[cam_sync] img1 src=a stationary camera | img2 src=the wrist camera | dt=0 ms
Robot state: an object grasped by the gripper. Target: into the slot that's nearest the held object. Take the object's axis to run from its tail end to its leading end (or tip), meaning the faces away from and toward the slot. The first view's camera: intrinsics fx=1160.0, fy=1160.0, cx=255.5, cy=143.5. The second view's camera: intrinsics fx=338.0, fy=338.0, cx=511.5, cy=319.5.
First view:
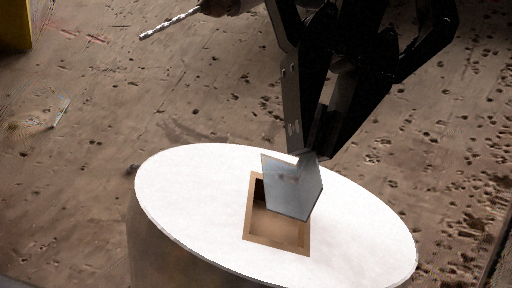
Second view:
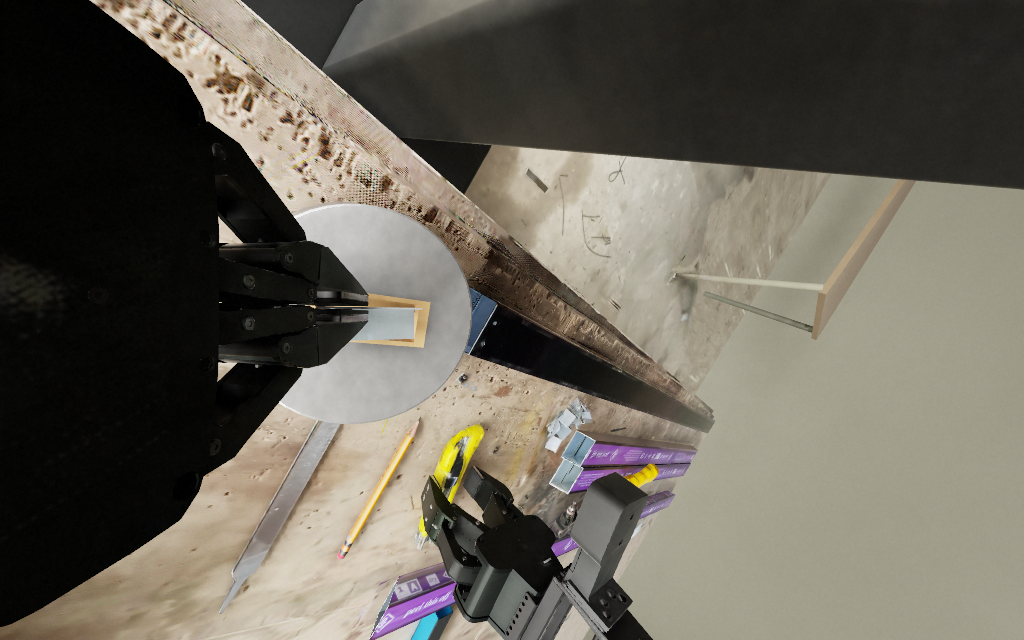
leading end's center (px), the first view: (282, 187)
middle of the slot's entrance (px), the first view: (278, 211)
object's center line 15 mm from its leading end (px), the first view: (296, 157)
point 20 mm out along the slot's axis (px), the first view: (291, 169)
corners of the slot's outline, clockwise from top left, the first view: (255, 177), (305, 190), (303, 248), (249, 233)
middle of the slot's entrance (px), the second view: (369, 318)
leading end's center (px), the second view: (368, 323)
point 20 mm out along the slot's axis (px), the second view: (372, 324)
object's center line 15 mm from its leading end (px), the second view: (372, 324)
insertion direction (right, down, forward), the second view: [-0.46, -0.14, 0.88]
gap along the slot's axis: 11 mm
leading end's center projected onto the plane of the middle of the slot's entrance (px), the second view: (366, 320)
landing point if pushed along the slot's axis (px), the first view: (275, 209)
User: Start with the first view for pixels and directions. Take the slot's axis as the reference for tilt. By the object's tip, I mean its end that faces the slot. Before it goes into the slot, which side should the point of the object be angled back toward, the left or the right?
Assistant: It should be angled back toward the right.
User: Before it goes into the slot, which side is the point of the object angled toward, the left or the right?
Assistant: It's angled toward the left.
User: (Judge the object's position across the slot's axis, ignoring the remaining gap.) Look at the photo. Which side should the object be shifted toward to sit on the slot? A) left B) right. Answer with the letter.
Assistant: B
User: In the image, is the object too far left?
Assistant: Yes
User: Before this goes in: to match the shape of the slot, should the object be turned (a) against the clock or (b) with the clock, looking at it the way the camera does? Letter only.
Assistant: b
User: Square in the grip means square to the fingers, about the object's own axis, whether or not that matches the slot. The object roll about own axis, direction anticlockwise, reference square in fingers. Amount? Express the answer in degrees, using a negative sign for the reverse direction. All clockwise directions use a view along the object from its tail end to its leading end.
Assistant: 1
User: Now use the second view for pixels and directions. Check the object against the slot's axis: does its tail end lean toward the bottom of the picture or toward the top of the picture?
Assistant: up
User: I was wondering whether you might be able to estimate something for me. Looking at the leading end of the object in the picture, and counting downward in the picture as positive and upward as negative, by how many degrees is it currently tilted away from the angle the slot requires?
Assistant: +7°
